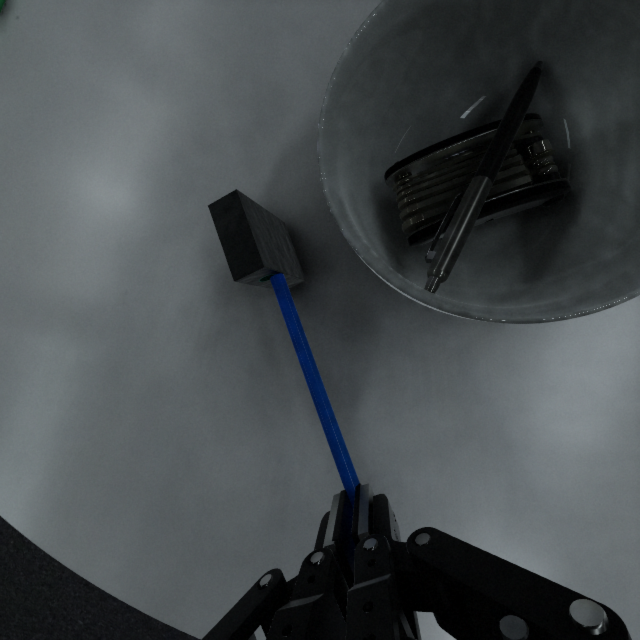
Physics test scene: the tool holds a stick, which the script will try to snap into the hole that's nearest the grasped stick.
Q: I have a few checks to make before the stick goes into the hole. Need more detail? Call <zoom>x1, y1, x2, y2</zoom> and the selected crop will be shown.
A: <zoom>230, 250, 330, 350</zoom>
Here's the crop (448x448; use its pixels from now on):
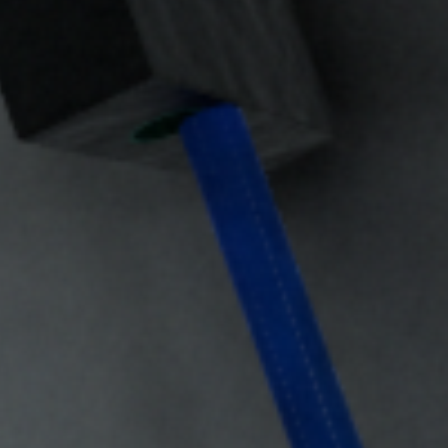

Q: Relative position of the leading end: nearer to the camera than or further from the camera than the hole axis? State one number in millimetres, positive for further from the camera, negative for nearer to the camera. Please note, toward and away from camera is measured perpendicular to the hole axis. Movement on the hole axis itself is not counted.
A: +0.6
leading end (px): x=210, y=120
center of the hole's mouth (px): x=168, y=125
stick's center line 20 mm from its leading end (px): x=264, y=269
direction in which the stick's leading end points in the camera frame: [-0.35, -0.92, 0.19]

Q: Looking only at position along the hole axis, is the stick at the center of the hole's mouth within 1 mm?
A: yes
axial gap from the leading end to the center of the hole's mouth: 0.8 mm
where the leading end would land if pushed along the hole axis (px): x=207, y=114
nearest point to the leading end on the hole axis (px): x=171, y=132
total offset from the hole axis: 5.0 mm
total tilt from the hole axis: 5°
